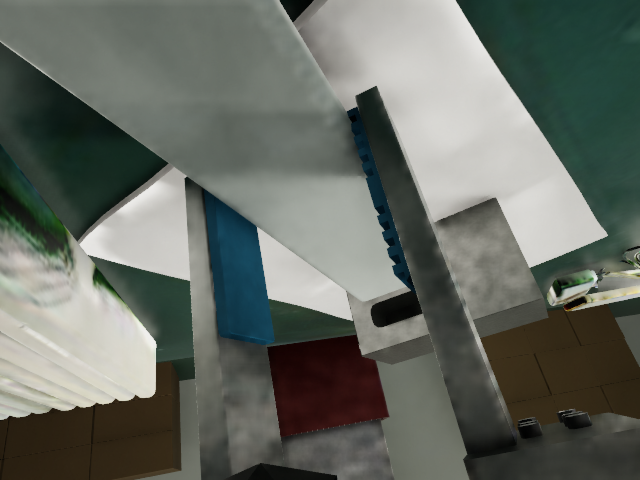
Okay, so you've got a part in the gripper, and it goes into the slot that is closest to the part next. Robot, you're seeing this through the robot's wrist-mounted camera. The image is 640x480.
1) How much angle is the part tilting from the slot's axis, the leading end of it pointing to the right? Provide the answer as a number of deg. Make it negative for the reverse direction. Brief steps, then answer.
Leading end at (394, 277)
50 mm back along its center line: (357, 238)
If it were straight, that would be at (349, 243)
The difference has a component of 7.8 px to the right
At about 2.48 px/mm, that's 7.8 / 2.48 = 3.1 mm
Its tail end leans asin(3.1 / 50) = 4° that way, so its leading end points to the left
Answer: -4
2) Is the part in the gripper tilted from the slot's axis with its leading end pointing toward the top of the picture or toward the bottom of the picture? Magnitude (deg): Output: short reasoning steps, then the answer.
Leading end at (394, 277)
50 mm back along its center line: (357, 238)
If it were straight, that would be at (349, 243)
The difference has a component of 3.4 px toward the top of the picture
At about 2.47 px/mm, that's 3.4 / 2.47 = 1.4 mm
Its tail end leans asin(1.4 / 50) = 2° that way, so its leading end points toward the bottom of the picture
Answer: Down, 2°
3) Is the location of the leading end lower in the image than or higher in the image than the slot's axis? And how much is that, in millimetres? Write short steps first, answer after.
Leading end at (394, 277), slot at (409, 304)
Gap along the axis ≈ 21.0 mm
Pushed straight in, it lands at (408, 288)
Its miss has a component of 16.0 px toward the top of the picture
Scale that way ≈ 1.92 px/mm
Offset = 16.0 / 1.92 = 8.3 mm
Answer: Higher, 8.3 mm
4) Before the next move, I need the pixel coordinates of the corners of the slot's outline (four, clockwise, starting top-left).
(368, 306), (444, 278), (453, 303), (374, 329)
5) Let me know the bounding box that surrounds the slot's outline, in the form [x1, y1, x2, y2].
[368, 278, 453, 329]
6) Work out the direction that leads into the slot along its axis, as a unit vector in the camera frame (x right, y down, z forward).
[0.48, 0.33, 0.81]
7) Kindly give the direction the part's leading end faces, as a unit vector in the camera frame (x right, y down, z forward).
[0.43, 0.37, 0.82]
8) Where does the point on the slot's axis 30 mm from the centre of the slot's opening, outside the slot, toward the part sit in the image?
(388, 290)
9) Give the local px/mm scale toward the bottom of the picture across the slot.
2.0
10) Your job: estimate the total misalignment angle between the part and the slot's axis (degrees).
4°
